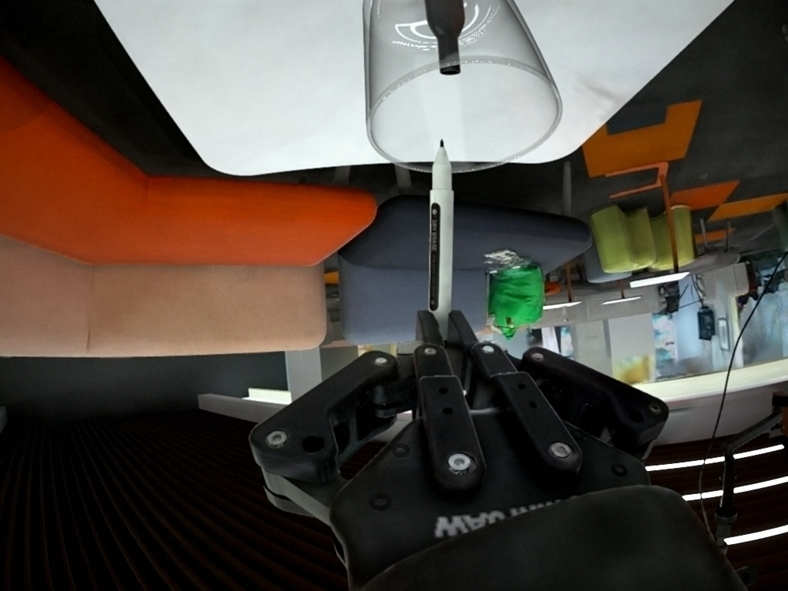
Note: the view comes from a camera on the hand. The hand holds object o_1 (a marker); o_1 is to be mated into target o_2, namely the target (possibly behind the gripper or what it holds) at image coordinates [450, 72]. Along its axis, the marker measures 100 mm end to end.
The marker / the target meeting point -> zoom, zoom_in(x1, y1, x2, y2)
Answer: zoom_in(340, 0, 540, 200)
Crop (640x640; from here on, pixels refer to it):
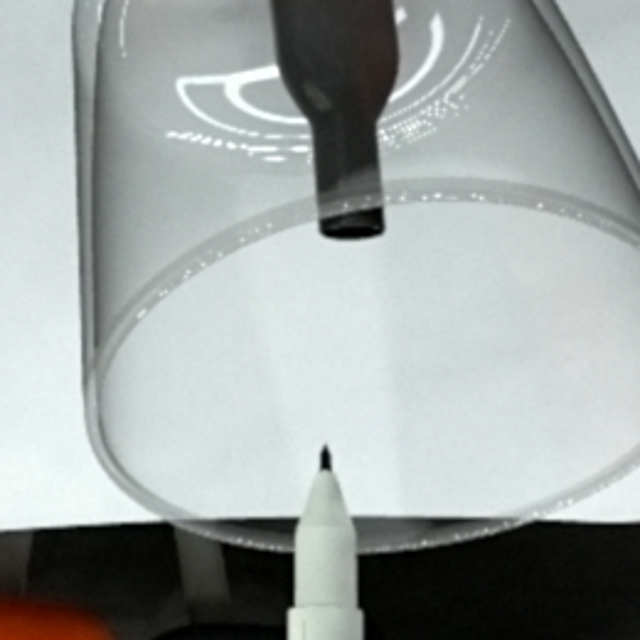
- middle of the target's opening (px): (352, 232)
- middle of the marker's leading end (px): (325, 441)
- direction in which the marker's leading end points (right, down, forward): [0.01, -0.99, -0.15]
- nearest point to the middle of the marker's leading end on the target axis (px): (367, 443)
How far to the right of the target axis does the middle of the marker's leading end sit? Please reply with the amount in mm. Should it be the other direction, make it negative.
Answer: -6.3
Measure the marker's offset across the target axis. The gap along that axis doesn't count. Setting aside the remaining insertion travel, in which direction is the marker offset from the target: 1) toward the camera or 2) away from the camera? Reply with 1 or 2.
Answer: 1
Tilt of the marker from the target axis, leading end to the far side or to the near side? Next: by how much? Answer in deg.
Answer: 12 deg to the far side
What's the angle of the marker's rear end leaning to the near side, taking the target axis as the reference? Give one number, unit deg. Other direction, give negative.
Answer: 12
